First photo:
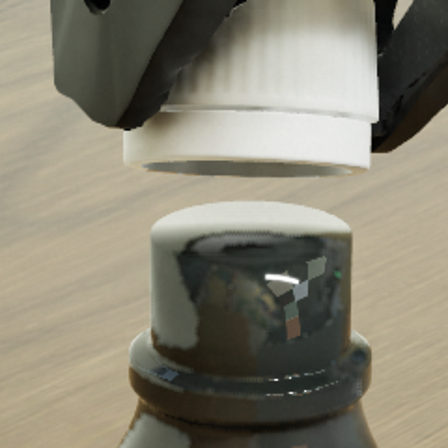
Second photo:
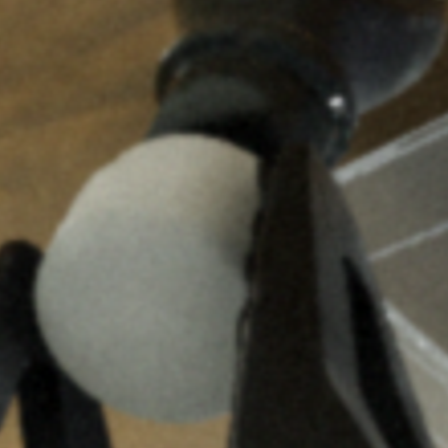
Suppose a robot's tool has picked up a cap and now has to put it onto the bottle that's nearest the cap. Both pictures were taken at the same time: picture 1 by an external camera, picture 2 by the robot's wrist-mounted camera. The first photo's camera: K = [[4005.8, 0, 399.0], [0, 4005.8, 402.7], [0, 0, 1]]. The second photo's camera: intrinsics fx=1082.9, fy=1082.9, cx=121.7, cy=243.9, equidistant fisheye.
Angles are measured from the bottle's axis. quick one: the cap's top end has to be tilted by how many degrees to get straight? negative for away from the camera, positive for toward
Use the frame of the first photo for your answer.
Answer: +22.6°
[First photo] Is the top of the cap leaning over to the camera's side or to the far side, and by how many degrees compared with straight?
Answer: To the far side, 22.6 degrees.
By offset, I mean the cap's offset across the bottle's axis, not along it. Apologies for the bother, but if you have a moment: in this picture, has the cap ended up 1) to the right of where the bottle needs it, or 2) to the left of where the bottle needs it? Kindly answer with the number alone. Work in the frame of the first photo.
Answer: 2
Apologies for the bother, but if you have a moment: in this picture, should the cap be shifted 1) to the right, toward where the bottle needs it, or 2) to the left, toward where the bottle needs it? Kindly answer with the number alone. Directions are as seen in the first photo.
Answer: 1
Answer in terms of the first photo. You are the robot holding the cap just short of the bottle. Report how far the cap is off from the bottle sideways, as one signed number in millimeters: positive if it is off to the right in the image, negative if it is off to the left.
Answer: -0.6 mm
